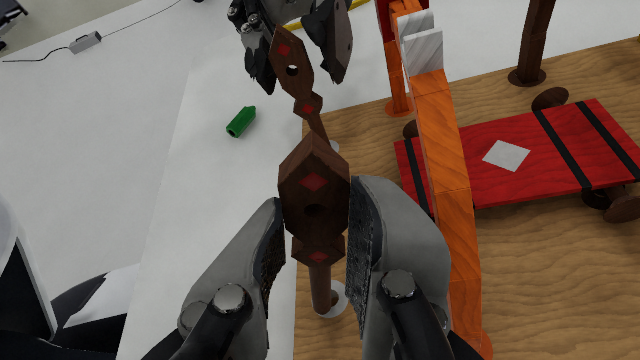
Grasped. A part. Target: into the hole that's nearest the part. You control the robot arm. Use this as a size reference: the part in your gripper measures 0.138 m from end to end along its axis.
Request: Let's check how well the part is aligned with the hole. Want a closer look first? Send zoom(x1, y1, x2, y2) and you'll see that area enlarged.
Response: zoom(280, 260, 380, 360)
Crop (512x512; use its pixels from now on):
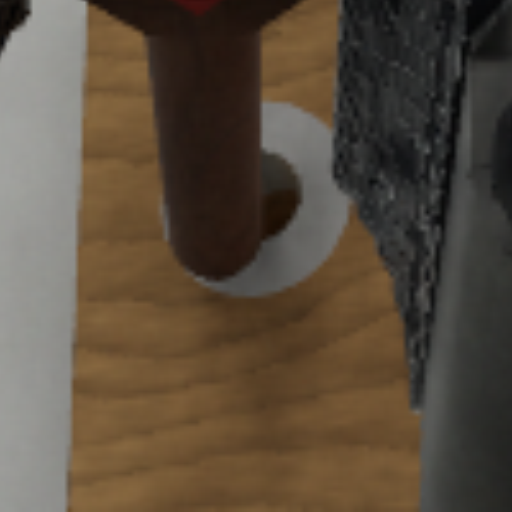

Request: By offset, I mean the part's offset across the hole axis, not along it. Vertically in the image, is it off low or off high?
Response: Low

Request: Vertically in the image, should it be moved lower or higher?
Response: Higher

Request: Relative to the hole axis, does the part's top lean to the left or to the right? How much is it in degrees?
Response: Right, 15°

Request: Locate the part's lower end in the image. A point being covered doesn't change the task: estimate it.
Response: [216, 244]

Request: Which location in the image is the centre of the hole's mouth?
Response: [255, 195]

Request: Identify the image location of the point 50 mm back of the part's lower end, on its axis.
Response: [204, 54]

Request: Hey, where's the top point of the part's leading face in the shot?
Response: [215, 204]

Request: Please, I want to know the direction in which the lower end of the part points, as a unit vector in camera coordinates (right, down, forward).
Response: [0.03, 0.65, 0.76]

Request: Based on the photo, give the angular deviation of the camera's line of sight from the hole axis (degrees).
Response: 26°

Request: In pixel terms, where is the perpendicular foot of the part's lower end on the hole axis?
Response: [247, 184]

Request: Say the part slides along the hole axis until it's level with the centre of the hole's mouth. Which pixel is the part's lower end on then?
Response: [224, 254]

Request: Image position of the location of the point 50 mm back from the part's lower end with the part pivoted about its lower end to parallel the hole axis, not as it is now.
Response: [70, 61]
